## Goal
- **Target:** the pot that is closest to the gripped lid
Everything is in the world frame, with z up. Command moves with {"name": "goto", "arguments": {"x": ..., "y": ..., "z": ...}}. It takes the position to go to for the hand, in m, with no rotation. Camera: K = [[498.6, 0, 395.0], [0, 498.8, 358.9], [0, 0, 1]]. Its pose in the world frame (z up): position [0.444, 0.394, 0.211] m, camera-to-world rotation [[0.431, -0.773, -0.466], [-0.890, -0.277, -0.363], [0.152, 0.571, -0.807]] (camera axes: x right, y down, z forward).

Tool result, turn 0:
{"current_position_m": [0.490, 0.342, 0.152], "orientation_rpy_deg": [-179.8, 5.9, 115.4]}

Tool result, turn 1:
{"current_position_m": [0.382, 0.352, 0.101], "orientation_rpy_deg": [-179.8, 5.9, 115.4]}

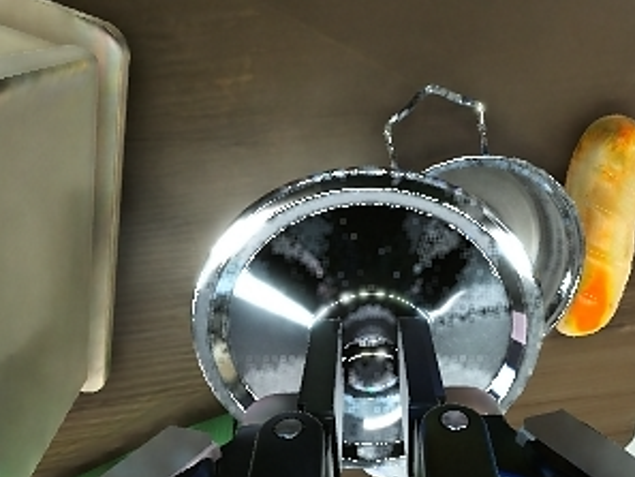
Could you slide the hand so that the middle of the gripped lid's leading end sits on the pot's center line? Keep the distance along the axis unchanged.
{"name": "goto", "arguments": {"x": 0.390, "y": 0.303, "z": 0.101}}
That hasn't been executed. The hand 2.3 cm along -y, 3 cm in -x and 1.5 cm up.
{"name": "goto", "arguments": {"x": 0.352, "y": 0.329, "z": 0.116}}
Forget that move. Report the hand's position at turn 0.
[0.490, 0.342, 0.152]
